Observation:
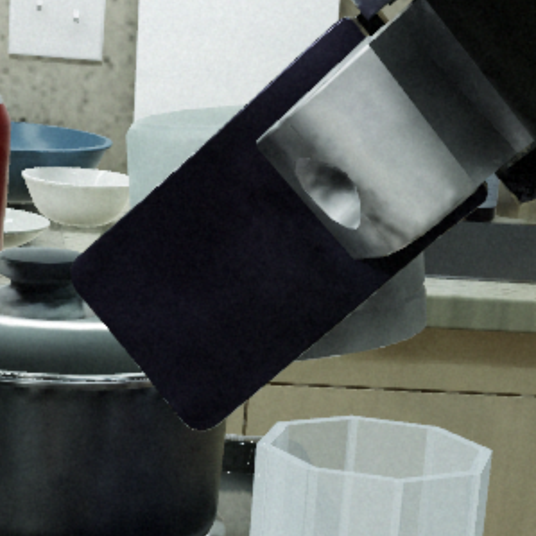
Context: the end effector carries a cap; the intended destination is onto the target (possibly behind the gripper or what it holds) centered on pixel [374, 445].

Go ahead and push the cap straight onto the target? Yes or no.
No. Swing the cap's top 7° right, pivoting on its leading end. Move the cap 11.3 mm right and 1.1 mm farther from the camera. Then slide it straight on.
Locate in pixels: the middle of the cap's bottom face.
[282, 333]
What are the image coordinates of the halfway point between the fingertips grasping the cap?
[157, 317]
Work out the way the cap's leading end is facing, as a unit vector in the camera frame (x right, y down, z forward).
[0.04, 0.95, 0.31]
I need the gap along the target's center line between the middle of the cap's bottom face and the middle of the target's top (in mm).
11.9
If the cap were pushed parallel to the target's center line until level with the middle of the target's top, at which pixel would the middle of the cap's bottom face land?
[272, 438]
